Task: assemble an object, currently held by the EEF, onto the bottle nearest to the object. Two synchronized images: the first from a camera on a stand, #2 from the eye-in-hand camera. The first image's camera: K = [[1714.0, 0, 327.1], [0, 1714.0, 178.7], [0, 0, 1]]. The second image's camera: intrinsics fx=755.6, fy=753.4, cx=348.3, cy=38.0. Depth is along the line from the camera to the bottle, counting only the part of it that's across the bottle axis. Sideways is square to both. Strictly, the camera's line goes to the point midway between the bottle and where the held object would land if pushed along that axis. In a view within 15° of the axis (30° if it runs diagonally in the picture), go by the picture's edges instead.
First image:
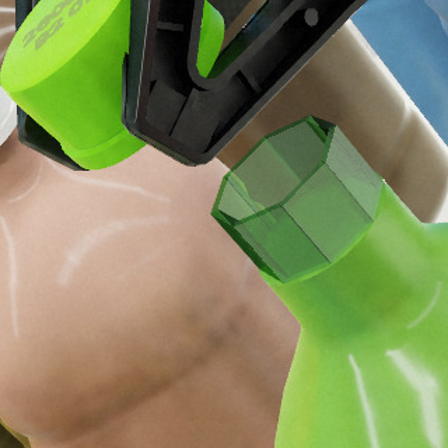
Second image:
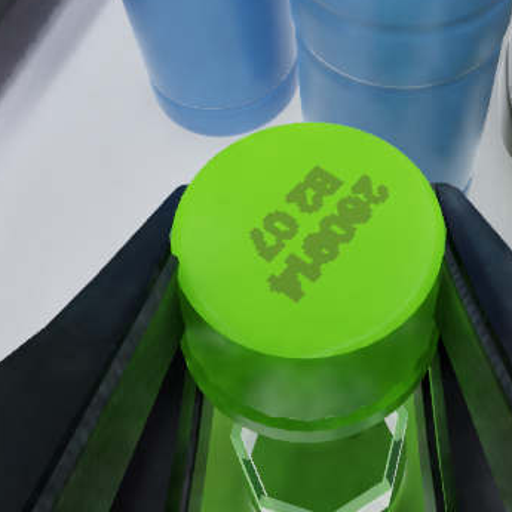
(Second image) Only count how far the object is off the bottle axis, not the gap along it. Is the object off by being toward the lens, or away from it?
Away from the lens, 7.5 mm.

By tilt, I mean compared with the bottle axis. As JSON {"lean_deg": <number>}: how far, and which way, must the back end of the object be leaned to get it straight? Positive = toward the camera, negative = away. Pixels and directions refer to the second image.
{"lean_deg": 6.4}

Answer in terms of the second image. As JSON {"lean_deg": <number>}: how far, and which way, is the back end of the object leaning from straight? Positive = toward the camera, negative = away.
{"lean_deg": -6.4}

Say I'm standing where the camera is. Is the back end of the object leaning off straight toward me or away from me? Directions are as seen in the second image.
Away

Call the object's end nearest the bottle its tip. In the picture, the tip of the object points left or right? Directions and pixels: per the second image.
left

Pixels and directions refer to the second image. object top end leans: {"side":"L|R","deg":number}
{"side":"R","deg":2.8}

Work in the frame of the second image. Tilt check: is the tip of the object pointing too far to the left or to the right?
left
